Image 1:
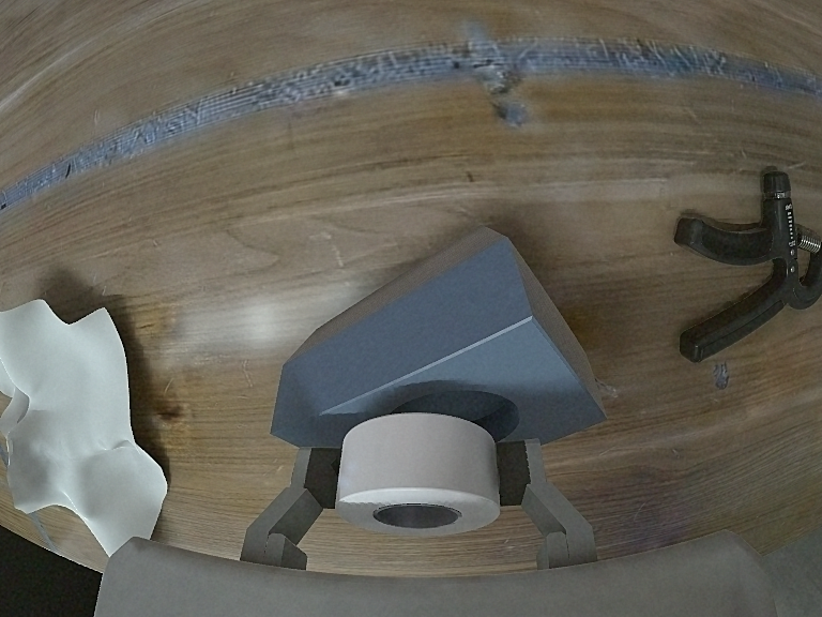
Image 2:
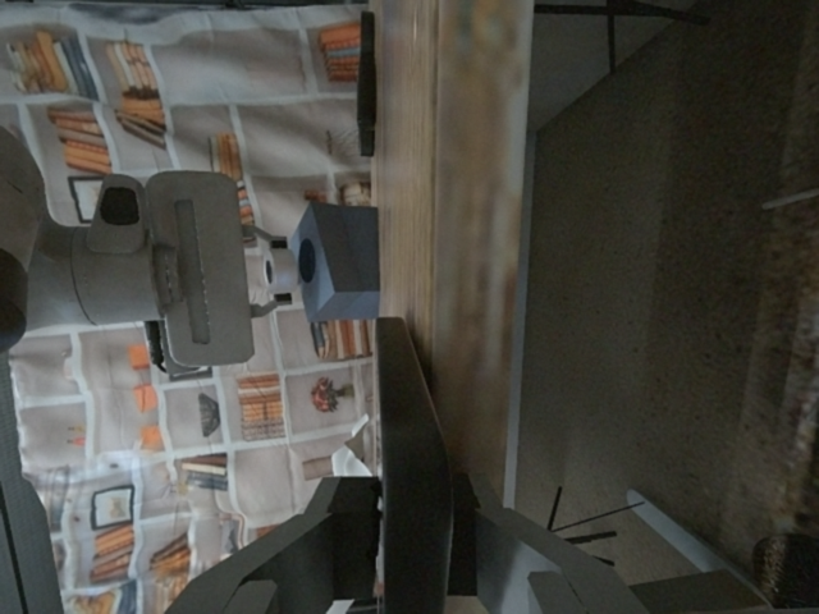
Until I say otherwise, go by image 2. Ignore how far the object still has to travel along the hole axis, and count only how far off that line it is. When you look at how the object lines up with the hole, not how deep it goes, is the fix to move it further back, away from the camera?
No

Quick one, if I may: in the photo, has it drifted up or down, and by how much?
Down, 12.5 mm

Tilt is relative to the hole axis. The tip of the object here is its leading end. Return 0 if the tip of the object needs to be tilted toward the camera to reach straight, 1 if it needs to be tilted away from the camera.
1

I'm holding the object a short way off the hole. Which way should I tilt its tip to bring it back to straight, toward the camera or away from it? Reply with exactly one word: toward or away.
away

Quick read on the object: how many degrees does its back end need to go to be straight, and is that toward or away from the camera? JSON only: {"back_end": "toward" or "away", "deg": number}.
{"back_end": "toward", "deg": 2}

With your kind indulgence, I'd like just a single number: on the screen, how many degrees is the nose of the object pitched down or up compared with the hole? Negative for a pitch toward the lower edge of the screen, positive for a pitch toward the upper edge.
+3°
